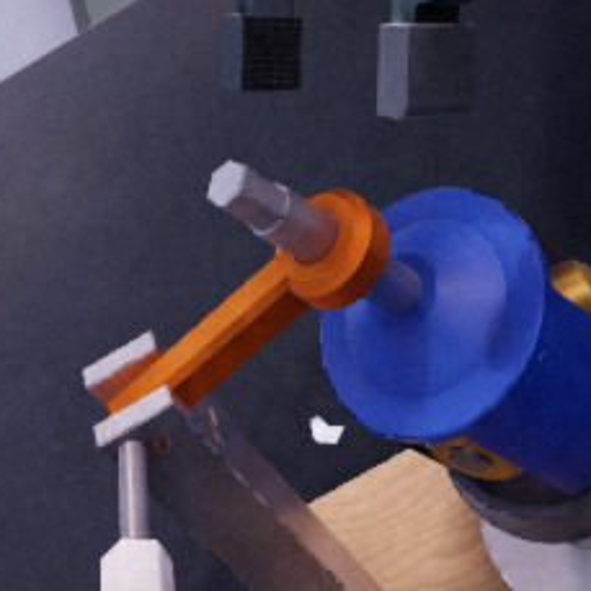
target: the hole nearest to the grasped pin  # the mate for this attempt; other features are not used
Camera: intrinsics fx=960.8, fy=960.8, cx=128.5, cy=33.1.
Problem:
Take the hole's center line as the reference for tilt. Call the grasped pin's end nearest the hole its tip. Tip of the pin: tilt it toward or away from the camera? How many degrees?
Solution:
Toward, 8°
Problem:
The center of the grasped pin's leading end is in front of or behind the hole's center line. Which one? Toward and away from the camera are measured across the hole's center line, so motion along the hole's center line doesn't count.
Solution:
in front
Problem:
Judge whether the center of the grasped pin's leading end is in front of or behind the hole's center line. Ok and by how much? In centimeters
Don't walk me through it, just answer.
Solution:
in front, 0.4 cm
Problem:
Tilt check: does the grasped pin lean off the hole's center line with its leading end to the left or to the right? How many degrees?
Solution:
right, 8 degrees
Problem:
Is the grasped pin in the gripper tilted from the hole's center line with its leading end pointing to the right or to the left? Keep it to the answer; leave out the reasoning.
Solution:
right
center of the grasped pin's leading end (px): [132, 448]
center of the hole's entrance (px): [155, 447]
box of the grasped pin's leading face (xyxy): [118, 437, 145, 458]
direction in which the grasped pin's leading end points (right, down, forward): [-0.03, -0.39, 0.92]
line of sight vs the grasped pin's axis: 46 degrees
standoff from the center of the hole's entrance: 0.2 cm
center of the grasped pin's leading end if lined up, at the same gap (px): [157, 453]
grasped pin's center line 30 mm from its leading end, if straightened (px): [161, 577]
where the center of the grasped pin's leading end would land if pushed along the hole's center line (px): [130, 441]
